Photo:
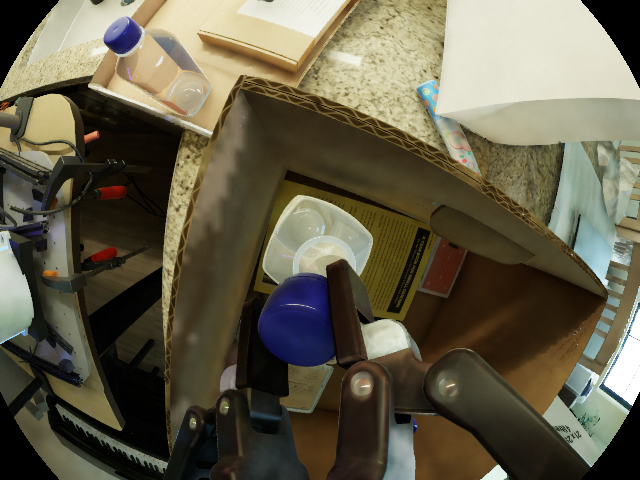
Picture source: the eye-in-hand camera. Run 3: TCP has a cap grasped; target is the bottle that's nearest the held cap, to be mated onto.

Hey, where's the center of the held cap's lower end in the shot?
[309, 304]

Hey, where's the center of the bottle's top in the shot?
[330, 279]

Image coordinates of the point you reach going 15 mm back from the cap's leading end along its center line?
[302, 327]

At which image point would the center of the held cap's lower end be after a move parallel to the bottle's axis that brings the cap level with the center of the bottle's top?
[307, 292]

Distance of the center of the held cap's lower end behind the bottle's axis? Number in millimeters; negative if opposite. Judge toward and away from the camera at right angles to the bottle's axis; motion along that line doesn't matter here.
2.9

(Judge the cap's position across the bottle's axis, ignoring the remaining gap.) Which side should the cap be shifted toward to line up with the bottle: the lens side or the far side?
the lens side

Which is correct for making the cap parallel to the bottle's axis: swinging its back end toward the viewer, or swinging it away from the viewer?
Toward

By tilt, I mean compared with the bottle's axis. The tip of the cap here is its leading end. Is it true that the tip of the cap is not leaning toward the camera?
No

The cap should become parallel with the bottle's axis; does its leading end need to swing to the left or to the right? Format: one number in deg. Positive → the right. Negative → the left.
-17

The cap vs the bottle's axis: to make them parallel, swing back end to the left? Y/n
No

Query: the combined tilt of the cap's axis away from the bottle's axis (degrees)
17
